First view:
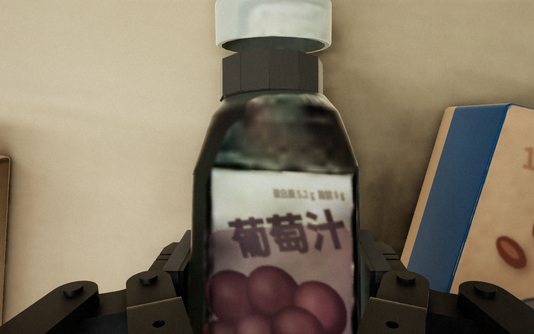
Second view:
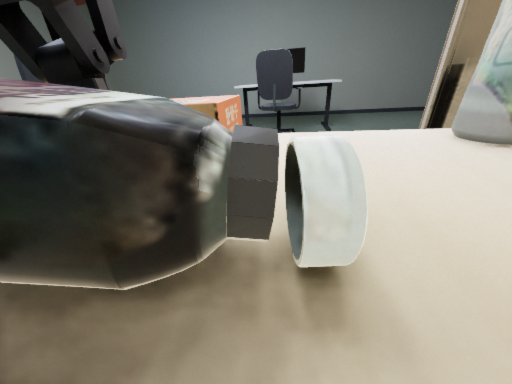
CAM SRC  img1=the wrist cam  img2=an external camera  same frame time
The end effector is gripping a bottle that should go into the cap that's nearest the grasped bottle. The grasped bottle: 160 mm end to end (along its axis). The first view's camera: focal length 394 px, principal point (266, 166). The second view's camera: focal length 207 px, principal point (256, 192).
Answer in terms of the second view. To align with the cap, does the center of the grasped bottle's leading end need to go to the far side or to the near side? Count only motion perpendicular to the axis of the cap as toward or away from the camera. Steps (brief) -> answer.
The second view: leading end at (269, 185), cap at (292, 201)
The first view: leading end at (270, 65), cap at (273, 46)
Let g be the gap along the axis, d the offset away from the second view's camera, and s the offset downward in the second view
s ≈ -5.6 mm
In the second view it looks 7.2 mm out along the axis: 0.99 g + 0.13 d + 0.01 s = 7.2
In the first view it looks -0.9 mm across the axis (right is positive): -0.86 d + 0.5 s = -0.9
Solving: g = 7.6 mm, d = -2.2 mm
Final answer: Far side

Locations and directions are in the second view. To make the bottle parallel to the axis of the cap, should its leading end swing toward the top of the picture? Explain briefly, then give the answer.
Leading end at (269, 185)
50 mm back along its center line: (115, 172)
If it were straight, that would be at (124, 192)
The difference has a component of 18.8 px toward the top of the picture
At about 2.99 px/mm, that's 18.8 / 2.99 = 6.3 mm
Its rear end leans asin(6.3 / 50) = 7° that way, so its leading end points toward the bottom of the picture
Final answer: Yes

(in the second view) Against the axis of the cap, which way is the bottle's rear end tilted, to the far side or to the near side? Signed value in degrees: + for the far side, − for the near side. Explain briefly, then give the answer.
If it were straight, the bottle would be seen about 88° from end-on
It's seen about 83° from end-on
Its rear end leans 88 - 83 = 5° to the near side, so its leading end points to the far side
Final answer: -5
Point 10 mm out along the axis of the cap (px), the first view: (273, 73)
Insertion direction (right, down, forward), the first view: [0.00, -0.99, -0.13]
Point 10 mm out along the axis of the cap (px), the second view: (263, 202)
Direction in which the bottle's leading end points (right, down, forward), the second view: [1.00, 0.08, 0.05]
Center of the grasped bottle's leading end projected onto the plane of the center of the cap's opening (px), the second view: (292, 184)
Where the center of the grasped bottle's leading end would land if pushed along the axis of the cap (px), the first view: (270, 43)

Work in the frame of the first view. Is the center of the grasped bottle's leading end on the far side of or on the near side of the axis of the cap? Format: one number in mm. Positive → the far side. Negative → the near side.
-5.9
